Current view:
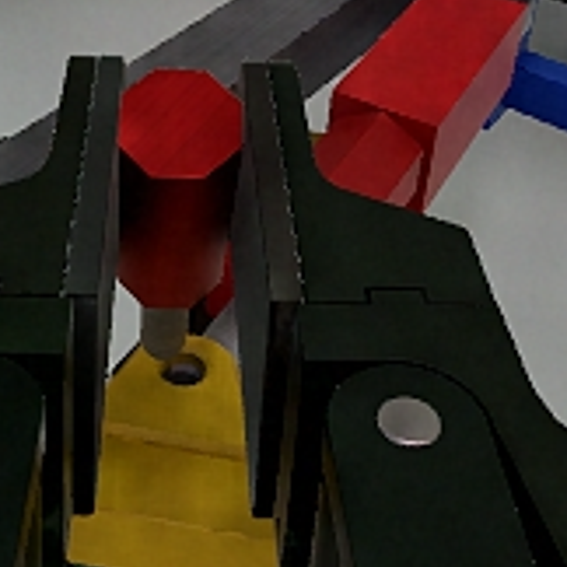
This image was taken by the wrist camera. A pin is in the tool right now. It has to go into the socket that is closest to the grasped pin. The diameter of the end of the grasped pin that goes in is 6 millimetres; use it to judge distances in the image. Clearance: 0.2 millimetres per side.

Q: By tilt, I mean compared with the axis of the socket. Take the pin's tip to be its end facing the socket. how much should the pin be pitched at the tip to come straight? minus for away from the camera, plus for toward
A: +25°
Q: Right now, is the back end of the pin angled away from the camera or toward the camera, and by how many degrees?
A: Toward the camera, 25 degrees
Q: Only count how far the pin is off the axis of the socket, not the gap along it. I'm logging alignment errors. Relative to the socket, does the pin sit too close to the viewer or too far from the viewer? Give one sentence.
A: It sits too close to the viewer.
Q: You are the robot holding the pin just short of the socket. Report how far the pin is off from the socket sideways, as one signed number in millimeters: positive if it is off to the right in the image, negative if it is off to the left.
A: -3 mm
